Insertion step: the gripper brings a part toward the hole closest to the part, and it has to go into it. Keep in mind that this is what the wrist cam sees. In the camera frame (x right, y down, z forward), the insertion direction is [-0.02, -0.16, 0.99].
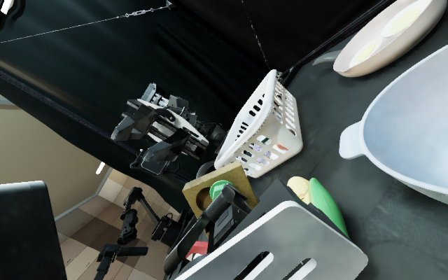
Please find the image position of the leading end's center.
(222, 191)
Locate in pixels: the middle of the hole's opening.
(210, 200)
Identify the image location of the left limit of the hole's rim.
(195, 199)
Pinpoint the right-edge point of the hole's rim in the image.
(224, 200)
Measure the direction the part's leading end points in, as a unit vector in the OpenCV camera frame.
[0.00, -0.24, 0.97]
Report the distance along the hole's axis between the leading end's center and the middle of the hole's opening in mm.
4.6 mm
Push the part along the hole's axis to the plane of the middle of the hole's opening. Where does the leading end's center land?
(222, 189)
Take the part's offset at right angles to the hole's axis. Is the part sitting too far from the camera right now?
No
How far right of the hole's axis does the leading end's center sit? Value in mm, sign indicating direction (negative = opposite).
16.6
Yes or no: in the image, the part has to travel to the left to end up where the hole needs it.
Yes
